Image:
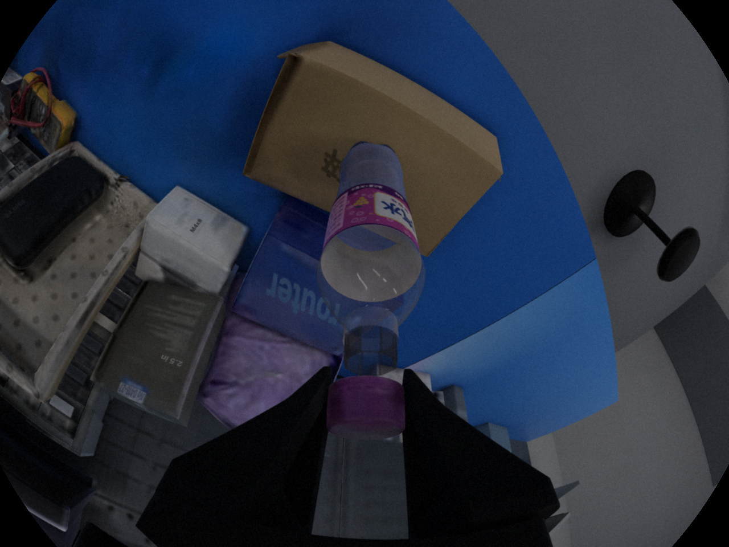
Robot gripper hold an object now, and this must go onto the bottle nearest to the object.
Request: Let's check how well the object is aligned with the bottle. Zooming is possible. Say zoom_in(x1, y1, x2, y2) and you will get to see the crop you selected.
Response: zoom_in(300, 330, 440, 470)
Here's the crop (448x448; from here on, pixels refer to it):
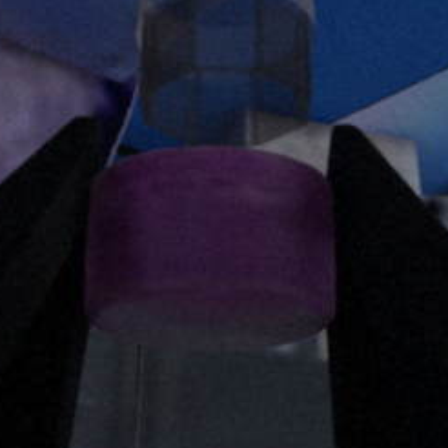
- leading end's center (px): [211, 197]
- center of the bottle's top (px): [225, 109]
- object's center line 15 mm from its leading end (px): [209, 310]
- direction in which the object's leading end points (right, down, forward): [0.02, -0.68, 0.73]
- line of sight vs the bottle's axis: 61 degrees

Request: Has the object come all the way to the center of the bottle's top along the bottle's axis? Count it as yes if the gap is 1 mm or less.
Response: no
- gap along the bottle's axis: 0.0151 m
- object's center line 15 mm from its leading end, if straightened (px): [209, 310]
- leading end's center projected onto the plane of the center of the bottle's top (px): [212, 94]

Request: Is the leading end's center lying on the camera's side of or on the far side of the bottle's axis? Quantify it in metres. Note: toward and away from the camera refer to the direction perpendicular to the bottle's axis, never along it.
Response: camera's side, 0.0044 m

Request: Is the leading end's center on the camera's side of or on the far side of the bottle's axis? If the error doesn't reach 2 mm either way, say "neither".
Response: camera's side
